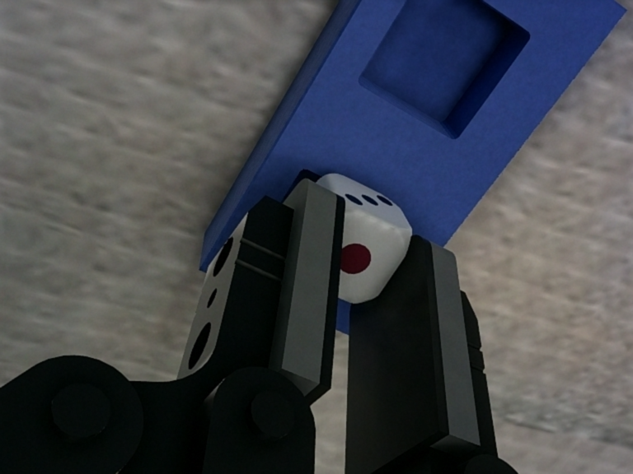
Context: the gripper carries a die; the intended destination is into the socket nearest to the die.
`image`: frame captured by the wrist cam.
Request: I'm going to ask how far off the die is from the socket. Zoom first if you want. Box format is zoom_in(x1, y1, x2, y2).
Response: zoom_in(150, 90, 500, 440)
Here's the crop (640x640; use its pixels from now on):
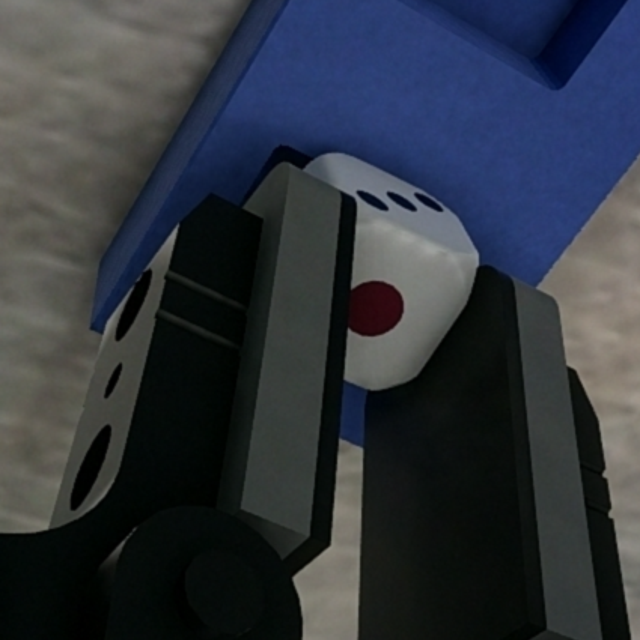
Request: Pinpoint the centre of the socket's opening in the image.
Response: (316, 270)
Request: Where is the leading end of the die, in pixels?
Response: (348, 235)
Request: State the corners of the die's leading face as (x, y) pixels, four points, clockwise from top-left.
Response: (318, 137), (453, 203), (375, 326), (243, 268)
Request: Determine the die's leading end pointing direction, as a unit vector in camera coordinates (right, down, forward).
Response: [-0.10, -0.44, 0.89]
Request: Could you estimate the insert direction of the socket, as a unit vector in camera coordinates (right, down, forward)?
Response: [-0.08, -0.49, 0.87]
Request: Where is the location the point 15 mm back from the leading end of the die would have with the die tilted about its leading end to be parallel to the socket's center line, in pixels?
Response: (366, 311)
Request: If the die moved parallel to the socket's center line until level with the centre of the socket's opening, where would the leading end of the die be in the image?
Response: (346, 230)
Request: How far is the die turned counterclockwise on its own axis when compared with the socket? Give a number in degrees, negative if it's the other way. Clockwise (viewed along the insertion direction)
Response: 2.0
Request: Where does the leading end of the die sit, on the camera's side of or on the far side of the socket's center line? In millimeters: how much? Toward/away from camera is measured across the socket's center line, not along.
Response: Camera's side, 4 mm
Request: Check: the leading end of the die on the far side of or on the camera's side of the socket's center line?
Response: Camera's side
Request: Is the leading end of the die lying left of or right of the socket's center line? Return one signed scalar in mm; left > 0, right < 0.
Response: -4
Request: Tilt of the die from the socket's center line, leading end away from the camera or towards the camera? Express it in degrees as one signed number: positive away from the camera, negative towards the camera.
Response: 2.9
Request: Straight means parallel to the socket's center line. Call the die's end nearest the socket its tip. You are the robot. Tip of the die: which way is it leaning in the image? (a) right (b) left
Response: b
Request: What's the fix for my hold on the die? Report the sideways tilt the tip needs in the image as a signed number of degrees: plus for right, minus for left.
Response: 2.0°
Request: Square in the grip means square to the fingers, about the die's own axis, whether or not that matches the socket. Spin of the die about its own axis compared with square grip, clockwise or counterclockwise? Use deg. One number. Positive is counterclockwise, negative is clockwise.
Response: 1.8
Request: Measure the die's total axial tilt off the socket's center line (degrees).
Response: 3.5°
